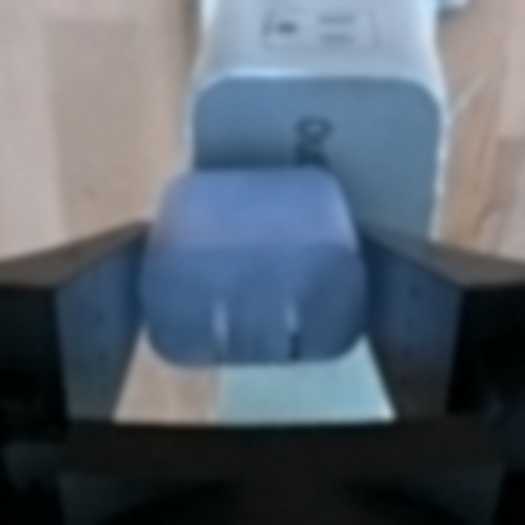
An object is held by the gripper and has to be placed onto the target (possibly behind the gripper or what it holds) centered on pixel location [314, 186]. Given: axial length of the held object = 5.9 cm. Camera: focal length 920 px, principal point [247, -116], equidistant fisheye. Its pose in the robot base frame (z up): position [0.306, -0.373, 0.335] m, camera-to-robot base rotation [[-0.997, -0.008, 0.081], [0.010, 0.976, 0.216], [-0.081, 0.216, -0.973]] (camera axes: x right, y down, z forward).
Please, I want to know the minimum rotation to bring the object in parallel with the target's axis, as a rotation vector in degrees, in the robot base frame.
[-11, 6, 0]
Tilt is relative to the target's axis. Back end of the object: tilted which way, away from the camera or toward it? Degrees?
Toward the camera, 11°
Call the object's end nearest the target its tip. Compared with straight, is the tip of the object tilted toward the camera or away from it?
The tip is tilted 11° away from the camera.
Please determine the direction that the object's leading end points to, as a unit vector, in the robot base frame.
[0.10, 0.19, -0.98]
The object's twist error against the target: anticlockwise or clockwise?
The twist error is anticlockwise.
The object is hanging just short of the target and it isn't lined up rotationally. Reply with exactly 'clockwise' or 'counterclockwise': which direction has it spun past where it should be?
counterclockwise
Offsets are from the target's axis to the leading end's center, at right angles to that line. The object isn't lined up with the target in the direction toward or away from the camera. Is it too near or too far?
Too far
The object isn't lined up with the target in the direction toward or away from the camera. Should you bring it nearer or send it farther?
Nearer
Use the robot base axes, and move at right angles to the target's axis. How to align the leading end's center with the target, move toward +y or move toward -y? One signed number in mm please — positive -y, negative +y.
6.0
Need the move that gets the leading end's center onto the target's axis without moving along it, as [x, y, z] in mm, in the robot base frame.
[-14.6, -6.0, 0.0]
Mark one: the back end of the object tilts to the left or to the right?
right
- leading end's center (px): [250, 222]
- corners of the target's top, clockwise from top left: [182, 67], [452, 71], [432, 287], [191, 282]
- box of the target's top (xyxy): [182, 67, 452, 287]
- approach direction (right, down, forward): [0.08, -0.22, 0.97]
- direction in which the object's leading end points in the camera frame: [-0.02, -0.03, 1.00]
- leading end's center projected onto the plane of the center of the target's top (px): [252, 206]
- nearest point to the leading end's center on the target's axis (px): [314, 202]
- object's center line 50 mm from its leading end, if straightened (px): [229, 367]
